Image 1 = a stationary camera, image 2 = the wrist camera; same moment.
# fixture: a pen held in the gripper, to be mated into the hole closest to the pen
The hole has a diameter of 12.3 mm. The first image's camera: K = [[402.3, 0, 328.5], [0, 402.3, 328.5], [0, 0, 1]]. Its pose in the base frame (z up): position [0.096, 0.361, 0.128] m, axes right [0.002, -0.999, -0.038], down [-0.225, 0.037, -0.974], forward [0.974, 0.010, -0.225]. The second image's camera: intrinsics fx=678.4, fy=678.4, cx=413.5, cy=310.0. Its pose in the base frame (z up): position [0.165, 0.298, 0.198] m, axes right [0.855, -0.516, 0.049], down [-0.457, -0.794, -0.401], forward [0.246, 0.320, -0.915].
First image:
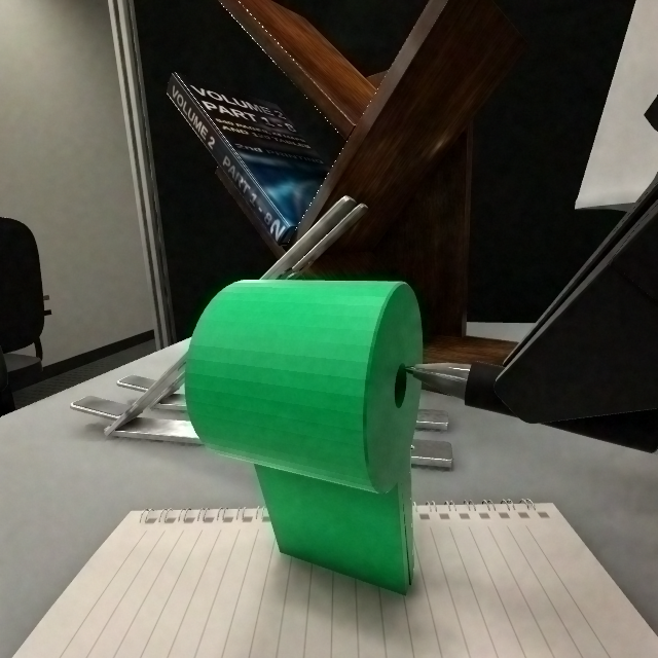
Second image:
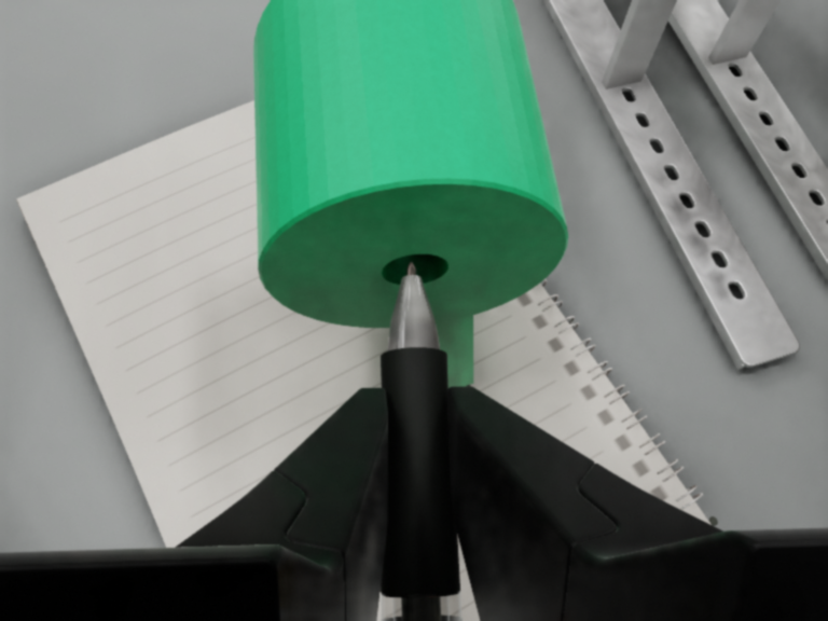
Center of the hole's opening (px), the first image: (400, 385)
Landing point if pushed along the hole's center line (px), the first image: (399, 368)
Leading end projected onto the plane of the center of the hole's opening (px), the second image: (410, 256)
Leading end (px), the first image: (403, 368)
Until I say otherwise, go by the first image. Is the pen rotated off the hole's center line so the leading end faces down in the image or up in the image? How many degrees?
6 deg up
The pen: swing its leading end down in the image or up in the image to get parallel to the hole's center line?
Down
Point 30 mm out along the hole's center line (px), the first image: (524, 400)
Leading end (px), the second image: (411, 262)
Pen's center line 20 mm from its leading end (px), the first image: (483, 386)
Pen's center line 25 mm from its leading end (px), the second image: (415, 405)
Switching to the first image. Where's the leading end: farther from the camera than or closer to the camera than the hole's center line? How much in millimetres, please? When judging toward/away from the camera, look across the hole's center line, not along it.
2.9 mm closer
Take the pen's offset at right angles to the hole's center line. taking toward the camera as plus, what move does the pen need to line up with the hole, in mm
-2.9 mm
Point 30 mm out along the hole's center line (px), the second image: (435, 432)
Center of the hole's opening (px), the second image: (415, 270)
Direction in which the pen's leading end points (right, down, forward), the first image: [-0.87, -0.17, 0.46]
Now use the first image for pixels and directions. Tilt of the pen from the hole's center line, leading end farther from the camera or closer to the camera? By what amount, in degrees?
2 deg farther
